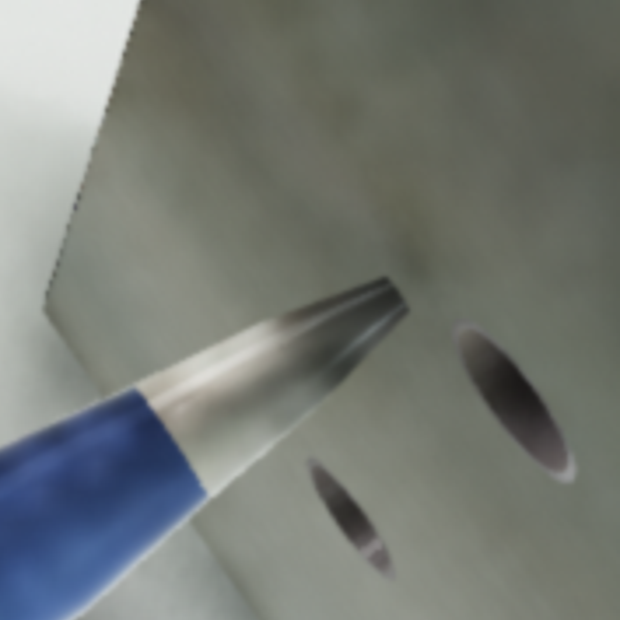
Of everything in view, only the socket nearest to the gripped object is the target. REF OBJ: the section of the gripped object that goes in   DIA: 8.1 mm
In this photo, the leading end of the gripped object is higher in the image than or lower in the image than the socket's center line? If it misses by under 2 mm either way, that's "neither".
Higher

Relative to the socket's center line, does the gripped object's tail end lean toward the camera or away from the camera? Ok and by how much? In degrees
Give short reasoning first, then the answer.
If it were straight, the gripped object would be seen about 75° from end-on
It's seen about 82° from end-on
Its tail end leans 82 - 75 = 7° away from the camera, so its leading end points toward the camera
Answer: Away, 7 deg

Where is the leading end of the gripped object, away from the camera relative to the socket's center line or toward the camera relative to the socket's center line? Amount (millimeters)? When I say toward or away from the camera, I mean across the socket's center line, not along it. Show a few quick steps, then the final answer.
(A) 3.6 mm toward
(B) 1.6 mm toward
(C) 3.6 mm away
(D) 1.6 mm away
Leading end at [397, 294], socket at [512, 400]
Gap along the axis ≈ 1.4 mm
Pushed straight in, it lands at [417, 280]
Its miss has a component of 7.9 px away from the camera
Scale that way ≈ 4.81 px/mm
Offset = 7.9 / 4.81 = 1.6 mm
Answer: D

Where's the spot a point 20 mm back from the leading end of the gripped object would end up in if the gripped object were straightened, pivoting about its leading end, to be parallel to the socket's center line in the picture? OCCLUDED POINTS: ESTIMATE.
[102, 493]

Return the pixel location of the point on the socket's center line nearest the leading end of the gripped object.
[492, 414]
